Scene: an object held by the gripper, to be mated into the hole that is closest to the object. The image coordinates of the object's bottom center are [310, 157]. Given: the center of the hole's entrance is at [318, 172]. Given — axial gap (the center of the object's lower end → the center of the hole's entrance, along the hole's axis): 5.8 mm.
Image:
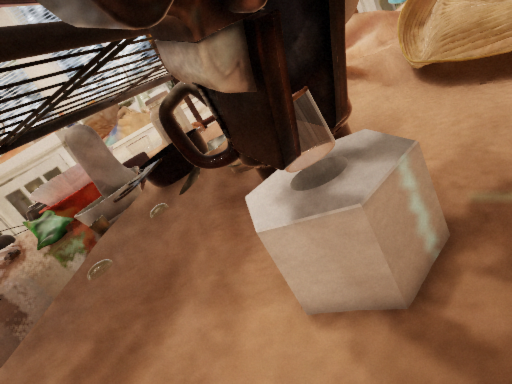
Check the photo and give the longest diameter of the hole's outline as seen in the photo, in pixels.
63
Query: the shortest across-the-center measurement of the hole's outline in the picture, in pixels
24
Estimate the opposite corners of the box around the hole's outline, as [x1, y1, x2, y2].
[290, 156, 348, 190]
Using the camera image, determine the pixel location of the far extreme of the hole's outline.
[313, 162]
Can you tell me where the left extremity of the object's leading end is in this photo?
[285, 172]
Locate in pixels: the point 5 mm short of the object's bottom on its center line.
[302, 143]
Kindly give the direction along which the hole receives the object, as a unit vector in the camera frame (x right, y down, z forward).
[0.47, 0.81, 0.34]
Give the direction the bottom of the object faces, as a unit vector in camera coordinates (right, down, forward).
[0.55, 0.80, 0.25]
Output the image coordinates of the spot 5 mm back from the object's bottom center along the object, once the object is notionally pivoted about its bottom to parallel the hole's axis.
[304, 143]
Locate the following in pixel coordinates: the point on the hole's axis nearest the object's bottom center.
[310, 157]
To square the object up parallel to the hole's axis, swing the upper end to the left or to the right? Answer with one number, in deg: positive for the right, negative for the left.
5.1
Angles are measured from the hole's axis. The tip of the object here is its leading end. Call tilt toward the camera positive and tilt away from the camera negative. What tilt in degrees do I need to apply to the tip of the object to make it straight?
-4.2°
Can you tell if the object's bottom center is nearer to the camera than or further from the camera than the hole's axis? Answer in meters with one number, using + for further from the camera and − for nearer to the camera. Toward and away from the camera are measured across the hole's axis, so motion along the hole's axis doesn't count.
0.0000
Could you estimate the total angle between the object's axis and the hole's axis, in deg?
6.6
